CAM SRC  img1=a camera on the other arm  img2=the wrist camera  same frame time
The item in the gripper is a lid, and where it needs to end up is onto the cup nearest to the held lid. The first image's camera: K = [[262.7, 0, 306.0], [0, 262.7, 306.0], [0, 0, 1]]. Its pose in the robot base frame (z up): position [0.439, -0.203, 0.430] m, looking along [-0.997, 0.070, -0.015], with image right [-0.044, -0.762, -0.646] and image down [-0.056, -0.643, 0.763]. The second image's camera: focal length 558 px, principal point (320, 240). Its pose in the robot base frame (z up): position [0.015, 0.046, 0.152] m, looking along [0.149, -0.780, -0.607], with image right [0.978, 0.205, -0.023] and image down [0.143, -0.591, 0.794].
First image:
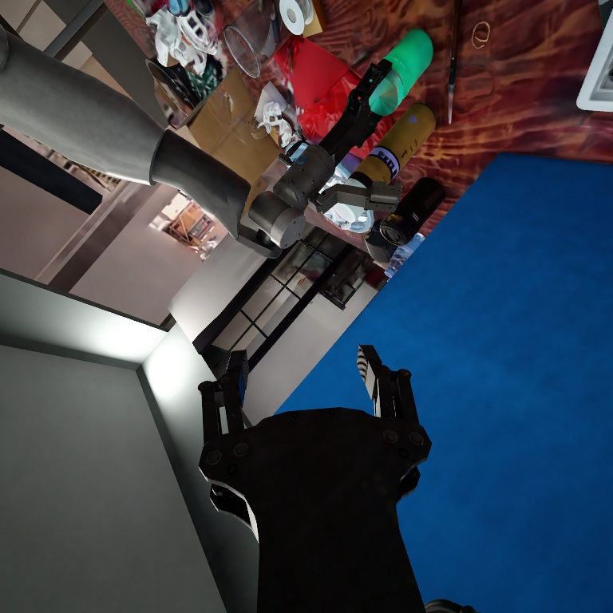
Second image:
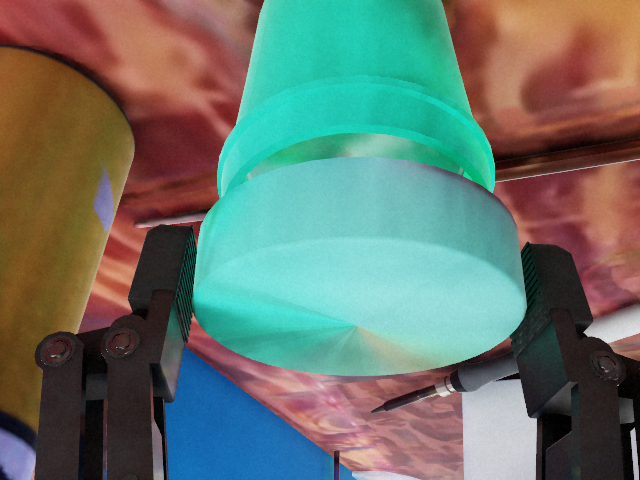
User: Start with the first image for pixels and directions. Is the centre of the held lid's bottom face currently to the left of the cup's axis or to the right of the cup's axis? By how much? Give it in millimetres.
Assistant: 1 mm left
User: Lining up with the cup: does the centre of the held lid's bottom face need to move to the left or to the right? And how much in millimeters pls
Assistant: 1 mm right
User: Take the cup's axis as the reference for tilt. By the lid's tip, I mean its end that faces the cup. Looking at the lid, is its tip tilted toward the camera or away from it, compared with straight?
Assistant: away
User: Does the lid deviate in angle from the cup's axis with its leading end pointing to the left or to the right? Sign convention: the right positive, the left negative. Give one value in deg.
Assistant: -5
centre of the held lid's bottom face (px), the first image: (384, 88)
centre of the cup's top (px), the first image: (388, 84)
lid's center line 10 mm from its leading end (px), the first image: (380, 93)
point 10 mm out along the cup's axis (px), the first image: (384, 89)
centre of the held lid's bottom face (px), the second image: (355, 257)
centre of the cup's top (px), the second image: (354, 226)
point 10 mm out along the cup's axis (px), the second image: (355, 263)
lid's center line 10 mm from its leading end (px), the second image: (356, 300)
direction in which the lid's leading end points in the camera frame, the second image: [0.03, -0.85, 0.53]
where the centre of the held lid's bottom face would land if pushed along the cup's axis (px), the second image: (355, 224)
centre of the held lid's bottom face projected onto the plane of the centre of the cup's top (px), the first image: (388, 84)
